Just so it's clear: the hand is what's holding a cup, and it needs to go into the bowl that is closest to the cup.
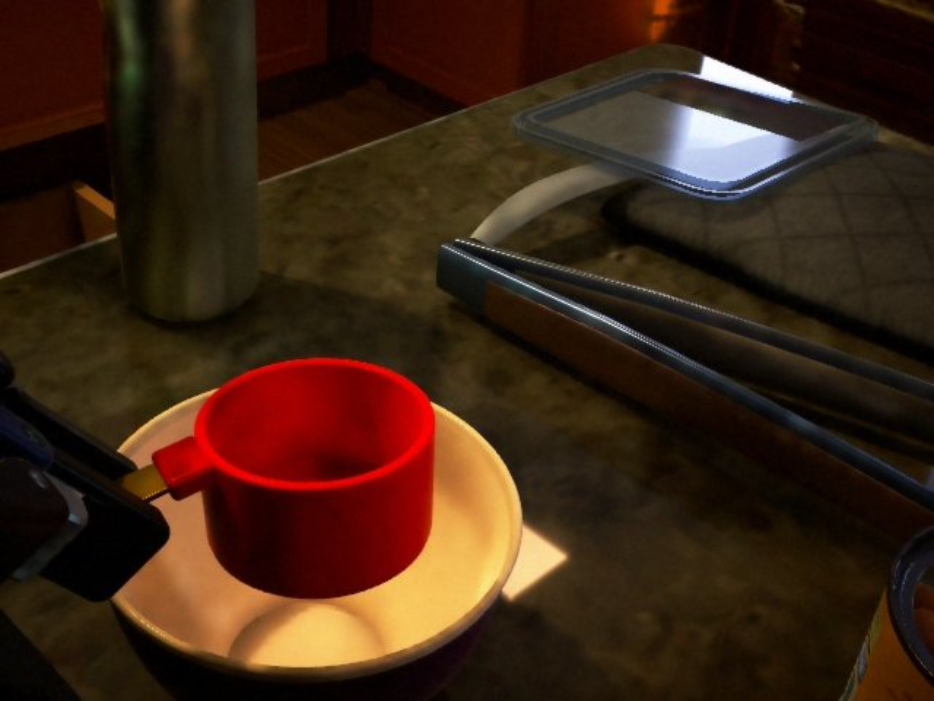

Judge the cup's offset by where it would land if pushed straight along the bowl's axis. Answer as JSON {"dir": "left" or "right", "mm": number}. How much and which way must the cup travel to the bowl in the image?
{"dir": "left", "mm": 3}
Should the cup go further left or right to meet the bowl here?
left
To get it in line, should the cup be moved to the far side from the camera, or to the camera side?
To the far side from the camera, 32 mm.
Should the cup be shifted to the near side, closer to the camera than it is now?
No
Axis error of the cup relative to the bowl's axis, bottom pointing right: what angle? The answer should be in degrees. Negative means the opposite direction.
3
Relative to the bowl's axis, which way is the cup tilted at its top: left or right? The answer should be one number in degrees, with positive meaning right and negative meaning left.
-3
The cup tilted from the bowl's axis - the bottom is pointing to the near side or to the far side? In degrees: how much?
Near side, 6 degrees
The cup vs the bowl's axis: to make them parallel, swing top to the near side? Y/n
Yes
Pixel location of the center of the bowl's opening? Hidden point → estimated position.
(309, 502)
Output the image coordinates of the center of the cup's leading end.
(320, 532)
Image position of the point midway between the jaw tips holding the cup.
(125, 532)
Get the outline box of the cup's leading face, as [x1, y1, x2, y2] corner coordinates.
[212, 470, 427, 603]
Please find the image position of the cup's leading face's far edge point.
(321, 470)
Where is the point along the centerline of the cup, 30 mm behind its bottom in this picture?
(316, 424)
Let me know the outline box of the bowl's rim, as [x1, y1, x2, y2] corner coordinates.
[95, 378, 513, 665]
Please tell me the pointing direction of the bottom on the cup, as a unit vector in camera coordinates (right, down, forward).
[-0.02, 0.87, 0.50]
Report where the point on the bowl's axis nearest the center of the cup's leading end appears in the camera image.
(310, 442)
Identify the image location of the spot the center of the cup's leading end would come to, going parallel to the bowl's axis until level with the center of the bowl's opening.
(319, 594)
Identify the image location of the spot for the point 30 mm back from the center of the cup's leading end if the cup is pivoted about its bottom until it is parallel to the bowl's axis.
(322, 433)
